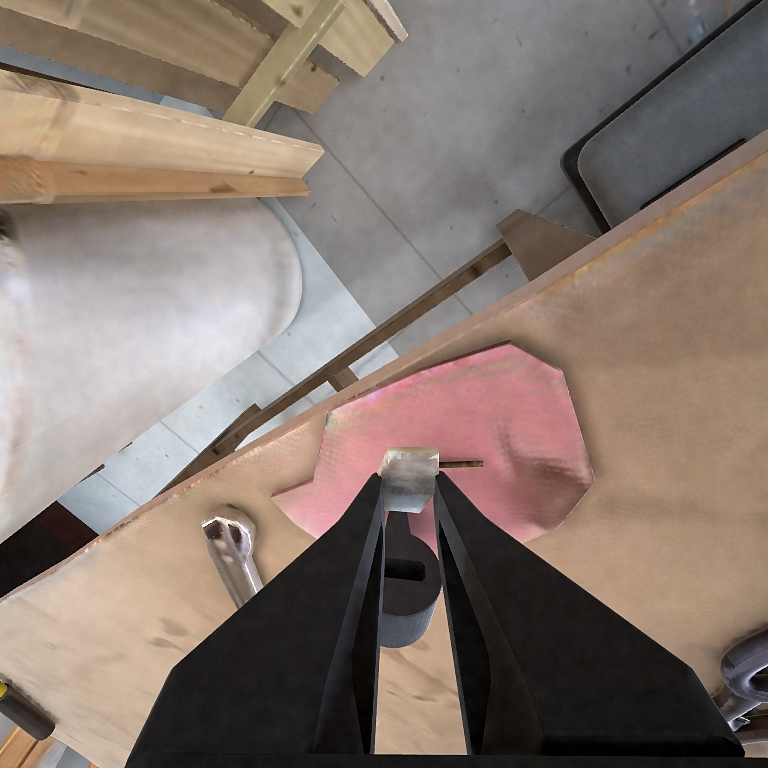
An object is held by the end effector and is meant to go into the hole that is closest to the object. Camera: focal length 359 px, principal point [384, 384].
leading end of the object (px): [401, 507]
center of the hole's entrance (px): [397, 568]
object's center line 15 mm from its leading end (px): [408, 476]
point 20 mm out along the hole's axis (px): [404, 536]
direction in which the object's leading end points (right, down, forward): [-0.13, 0.83, 0.55]
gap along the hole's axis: 44 mm
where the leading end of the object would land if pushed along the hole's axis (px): [385, 586]

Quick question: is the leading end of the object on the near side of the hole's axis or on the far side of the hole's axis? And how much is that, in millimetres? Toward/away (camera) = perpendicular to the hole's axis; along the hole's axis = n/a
near side, 9 mm

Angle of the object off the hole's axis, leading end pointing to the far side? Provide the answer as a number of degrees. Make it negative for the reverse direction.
4

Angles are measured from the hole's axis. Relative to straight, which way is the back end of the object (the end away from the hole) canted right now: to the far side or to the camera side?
Camera side

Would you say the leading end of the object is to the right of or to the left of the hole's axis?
left

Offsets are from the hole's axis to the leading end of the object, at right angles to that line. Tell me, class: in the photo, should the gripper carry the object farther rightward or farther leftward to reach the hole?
It should carry it farther rightward.

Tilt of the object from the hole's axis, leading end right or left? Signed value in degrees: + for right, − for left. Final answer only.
-2

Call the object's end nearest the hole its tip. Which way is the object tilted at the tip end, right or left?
Left

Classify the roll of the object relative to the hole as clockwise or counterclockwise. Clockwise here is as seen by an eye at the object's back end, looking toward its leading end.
counterclockwise
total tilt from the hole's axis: 4 degrees
